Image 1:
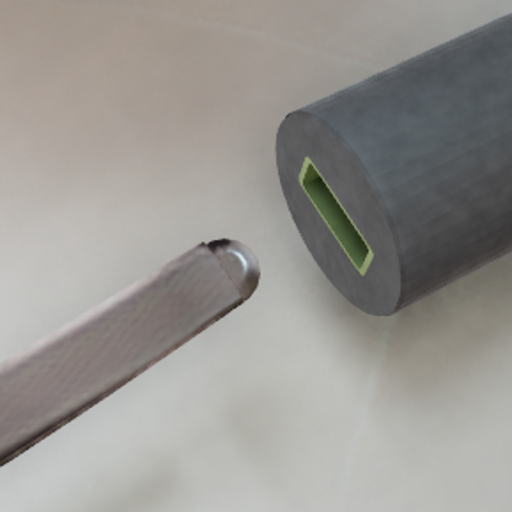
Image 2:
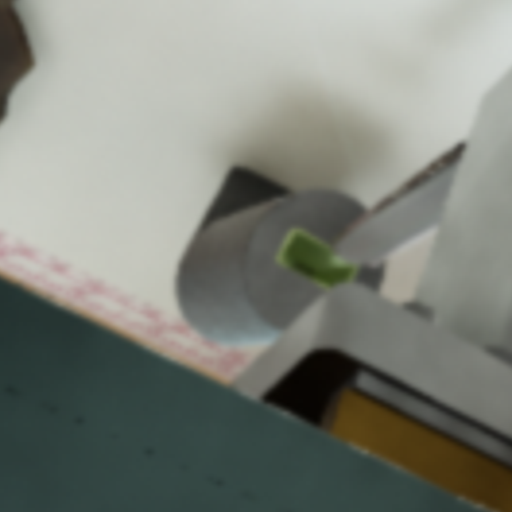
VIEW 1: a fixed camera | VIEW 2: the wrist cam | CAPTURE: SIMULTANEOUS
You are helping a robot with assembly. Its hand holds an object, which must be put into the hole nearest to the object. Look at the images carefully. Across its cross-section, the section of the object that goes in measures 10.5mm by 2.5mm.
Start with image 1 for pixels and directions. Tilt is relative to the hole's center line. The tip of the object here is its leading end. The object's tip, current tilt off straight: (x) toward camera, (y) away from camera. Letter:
x

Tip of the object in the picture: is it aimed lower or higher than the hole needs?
higher

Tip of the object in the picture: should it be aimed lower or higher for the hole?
lower
